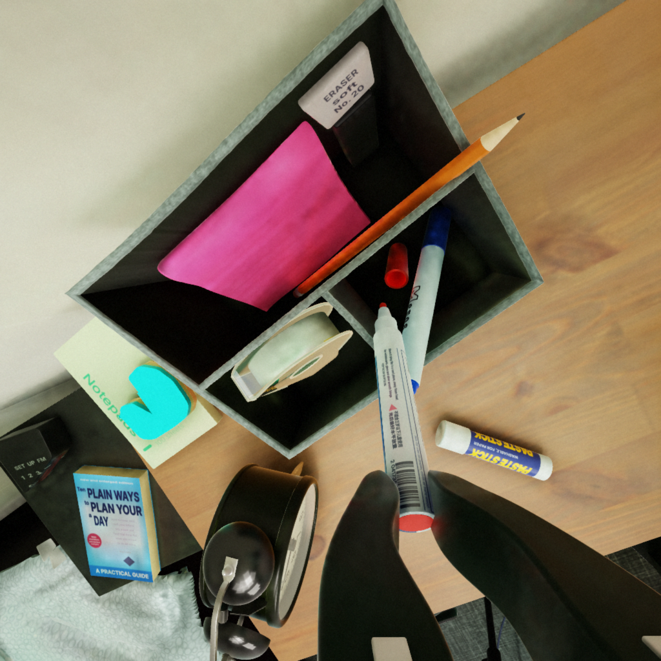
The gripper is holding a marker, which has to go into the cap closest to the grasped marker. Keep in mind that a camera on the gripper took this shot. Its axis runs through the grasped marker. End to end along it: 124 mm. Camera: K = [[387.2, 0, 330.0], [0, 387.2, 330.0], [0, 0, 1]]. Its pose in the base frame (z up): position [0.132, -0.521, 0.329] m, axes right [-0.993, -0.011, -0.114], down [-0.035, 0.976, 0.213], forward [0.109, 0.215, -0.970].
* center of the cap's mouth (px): (396,279)
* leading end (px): (382,304)
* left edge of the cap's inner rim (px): (386,278)
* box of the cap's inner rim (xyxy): [386, 271, 406, 287]
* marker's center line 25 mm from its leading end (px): (386,332)
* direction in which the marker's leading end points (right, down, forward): [0.02, -0.65, 0.76]
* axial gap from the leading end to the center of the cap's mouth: 29.4 mm
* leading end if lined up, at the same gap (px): (394,308)
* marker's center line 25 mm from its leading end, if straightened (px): (379,333)
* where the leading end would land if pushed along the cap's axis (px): (385,275)
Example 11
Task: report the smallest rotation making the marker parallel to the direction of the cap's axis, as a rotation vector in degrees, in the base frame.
[-2, 7, -4]
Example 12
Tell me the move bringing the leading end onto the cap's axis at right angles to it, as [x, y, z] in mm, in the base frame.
[-7.0, 2.2, -0.8]
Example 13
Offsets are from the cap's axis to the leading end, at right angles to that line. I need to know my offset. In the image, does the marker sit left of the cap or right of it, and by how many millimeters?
Left of it, 7.0 mm
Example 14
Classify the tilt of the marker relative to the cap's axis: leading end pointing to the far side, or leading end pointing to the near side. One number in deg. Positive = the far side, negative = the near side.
2.0
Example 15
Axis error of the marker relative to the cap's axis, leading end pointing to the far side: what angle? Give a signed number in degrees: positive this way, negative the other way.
2.0
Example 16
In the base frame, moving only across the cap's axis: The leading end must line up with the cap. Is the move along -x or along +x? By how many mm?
7.0 mm -x
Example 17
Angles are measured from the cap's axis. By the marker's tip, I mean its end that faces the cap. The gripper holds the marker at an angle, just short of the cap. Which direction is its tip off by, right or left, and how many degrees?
Left, 8.3 degrees
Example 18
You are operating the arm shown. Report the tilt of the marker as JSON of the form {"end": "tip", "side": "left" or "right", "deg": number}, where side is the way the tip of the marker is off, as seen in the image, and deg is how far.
{"end": "tip", "side": "left", "deg": 8.3}
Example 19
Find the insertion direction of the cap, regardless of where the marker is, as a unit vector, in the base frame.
[-0.06, -0.50, -0.86]
